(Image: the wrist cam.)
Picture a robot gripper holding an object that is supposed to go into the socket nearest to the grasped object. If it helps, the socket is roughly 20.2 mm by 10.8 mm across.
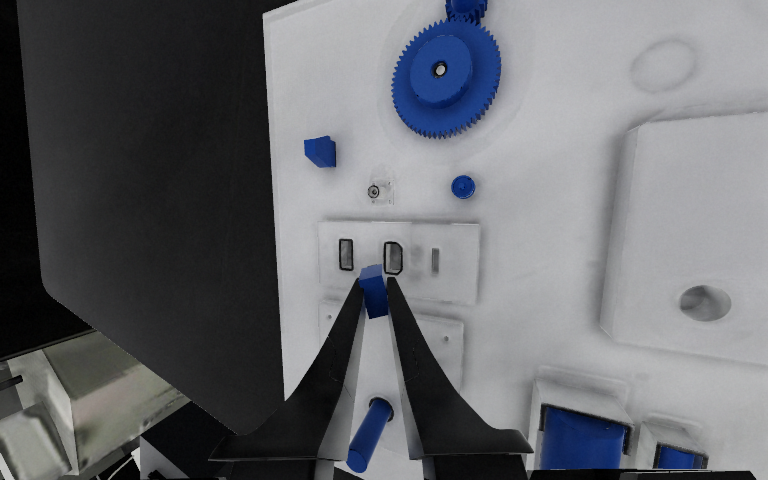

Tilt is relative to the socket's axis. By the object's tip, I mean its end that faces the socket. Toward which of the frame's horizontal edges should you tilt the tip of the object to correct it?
Toward the bottom edge
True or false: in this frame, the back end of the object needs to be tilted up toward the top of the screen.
True
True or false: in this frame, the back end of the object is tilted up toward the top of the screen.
False
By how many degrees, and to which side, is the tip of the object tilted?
21° to the left
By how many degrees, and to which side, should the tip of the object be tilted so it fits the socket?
21° to the right
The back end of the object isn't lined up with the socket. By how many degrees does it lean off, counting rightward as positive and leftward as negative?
+21°
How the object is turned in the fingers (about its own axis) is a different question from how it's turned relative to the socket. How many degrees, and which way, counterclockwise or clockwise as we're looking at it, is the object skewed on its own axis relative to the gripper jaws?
13 degrees counterclockwise
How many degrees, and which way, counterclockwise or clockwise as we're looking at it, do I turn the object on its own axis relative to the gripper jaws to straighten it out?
13 degrees clockwise
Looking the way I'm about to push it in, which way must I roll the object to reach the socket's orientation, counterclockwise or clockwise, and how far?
Clockwise, 13°.
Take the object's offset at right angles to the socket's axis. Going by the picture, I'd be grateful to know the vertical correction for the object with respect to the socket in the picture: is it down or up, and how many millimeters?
Up, 6.4 mm
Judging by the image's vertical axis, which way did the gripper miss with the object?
Down
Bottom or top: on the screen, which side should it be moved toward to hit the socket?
top
